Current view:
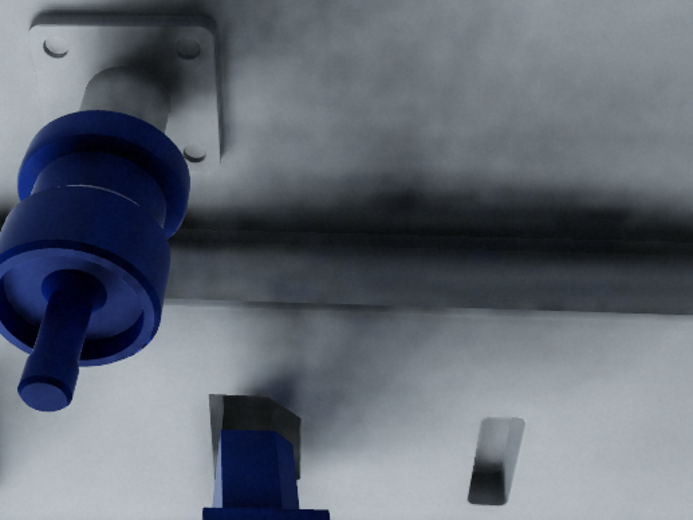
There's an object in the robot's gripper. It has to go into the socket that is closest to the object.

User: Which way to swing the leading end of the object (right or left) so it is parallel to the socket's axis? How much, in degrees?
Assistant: right, 6 degrees
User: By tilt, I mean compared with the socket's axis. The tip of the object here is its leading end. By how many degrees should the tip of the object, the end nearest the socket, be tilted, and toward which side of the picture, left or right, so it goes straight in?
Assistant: 6° to the right
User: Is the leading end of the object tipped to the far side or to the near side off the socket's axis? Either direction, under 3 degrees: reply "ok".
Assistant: far side
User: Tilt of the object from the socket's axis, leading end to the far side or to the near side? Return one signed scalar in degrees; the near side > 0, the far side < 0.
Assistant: -5
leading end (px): [250, 481]
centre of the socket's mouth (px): [252, 447]
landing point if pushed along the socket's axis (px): [252, 450]
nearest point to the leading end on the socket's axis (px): [251, 478]
